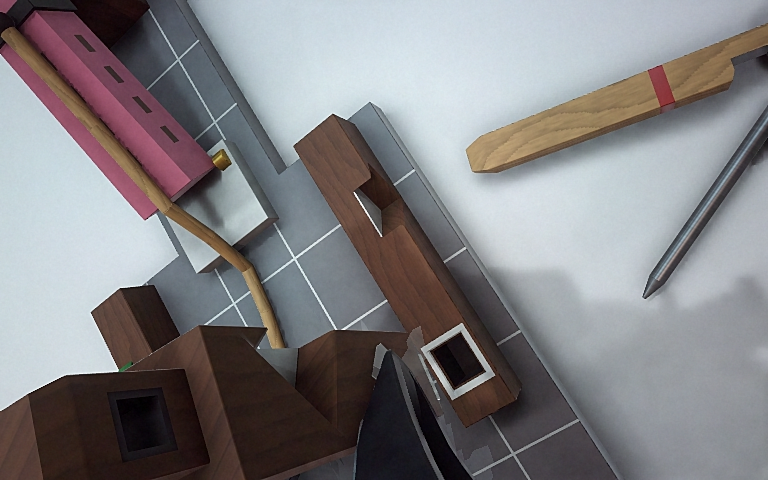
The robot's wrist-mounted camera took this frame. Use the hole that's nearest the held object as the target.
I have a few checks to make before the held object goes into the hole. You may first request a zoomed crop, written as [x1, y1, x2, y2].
[320, 250, 550, 480]
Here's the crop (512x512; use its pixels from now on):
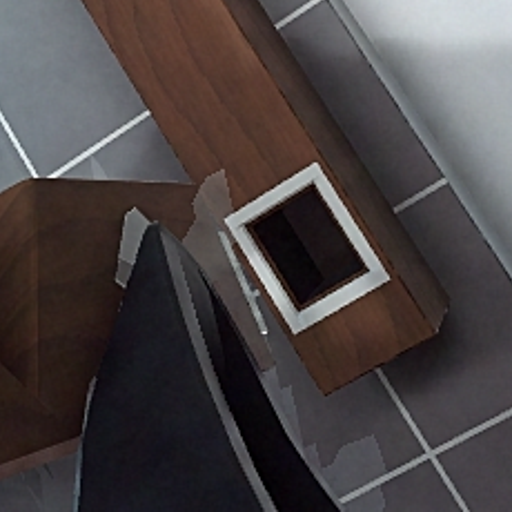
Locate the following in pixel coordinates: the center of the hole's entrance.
(305, 248)
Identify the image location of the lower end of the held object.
(219, 296)
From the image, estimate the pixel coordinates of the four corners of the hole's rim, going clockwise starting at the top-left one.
(245, 226), (312, 184), (367, 271), (297, 312)
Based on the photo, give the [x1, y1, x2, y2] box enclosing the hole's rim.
[245, 184, 367, 312]
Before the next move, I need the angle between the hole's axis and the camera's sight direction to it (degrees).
18°
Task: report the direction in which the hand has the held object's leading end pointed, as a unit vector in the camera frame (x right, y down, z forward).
[0.42, 0.16, 0.89]
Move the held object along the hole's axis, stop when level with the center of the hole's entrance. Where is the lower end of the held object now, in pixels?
(278, 247)
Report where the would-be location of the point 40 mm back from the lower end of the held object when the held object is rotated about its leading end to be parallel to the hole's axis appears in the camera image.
(86, 409)
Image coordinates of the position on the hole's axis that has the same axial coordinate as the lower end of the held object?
(251, 298)
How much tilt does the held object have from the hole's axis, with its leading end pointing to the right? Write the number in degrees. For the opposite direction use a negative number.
5
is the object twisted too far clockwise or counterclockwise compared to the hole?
clockwise
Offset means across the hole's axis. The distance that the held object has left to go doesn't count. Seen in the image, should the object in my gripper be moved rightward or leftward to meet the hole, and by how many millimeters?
Rightward, 3.8 mm
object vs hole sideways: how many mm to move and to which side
3.8 mm, right
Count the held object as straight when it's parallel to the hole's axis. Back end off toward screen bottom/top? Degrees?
Toward screen top, 9°
